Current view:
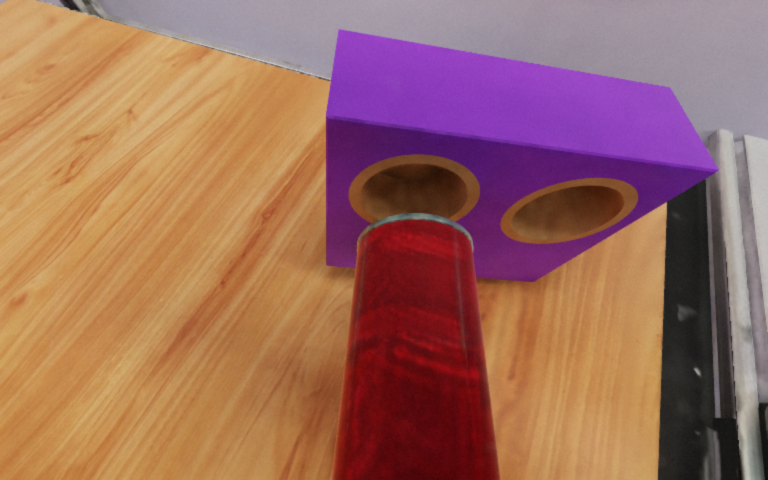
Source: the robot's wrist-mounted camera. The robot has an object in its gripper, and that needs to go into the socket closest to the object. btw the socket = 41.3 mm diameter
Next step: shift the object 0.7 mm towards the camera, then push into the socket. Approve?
Not yet. That move goes the wrong way. Tilt the object's rear end 6 degrees away from the camera, pivoting on its leading end. Shift the object 0.7 mm away from the camera. Then slide it straight in.
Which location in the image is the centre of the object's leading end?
x=414, y=248
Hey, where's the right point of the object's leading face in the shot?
x=472, y=247
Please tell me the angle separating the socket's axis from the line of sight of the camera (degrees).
55 degrees
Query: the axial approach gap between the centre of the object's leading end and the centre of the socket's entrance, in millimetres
21.2 mm
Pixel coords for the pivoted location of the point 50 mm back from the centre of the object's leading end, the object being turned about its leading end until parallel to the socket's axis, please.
x=418, y=407
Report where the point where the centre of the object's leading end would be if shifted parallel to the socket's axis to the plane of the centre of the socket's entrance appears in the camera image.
x=412, y=198
